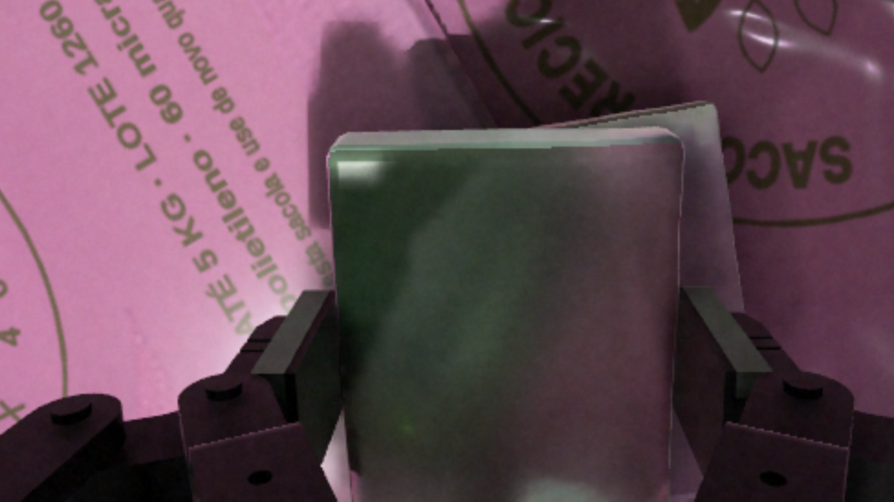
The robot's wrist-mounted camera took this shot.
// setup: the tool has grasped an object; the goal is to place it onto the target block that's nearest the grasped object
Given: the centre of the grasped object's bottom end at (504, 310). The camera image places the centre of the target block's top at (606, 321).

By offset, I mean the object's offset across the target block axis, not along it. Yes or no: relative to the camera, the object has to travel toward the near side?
No
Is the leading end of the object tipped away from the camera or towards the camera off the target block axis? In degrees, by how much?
Towards, 9 deg
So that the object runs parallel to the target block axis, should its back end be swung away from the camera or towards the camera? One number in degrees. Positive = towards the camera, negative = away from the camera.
9
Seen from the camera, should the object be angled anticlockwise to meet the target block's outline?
Yes
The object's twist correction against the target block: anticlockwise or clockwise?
The twist correction is anticlockwise.
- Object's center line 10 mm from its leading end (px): (505, 333)
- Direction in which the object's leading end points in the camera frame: [0.05, -0.25, 0.97]
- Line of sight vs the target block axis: 17 deg
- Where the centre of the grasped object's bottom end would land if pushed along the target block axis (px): (504, 299)
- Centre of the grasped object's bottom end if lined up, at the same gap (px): (612, 332)
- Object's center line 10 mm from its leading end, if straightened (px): (505, 325)
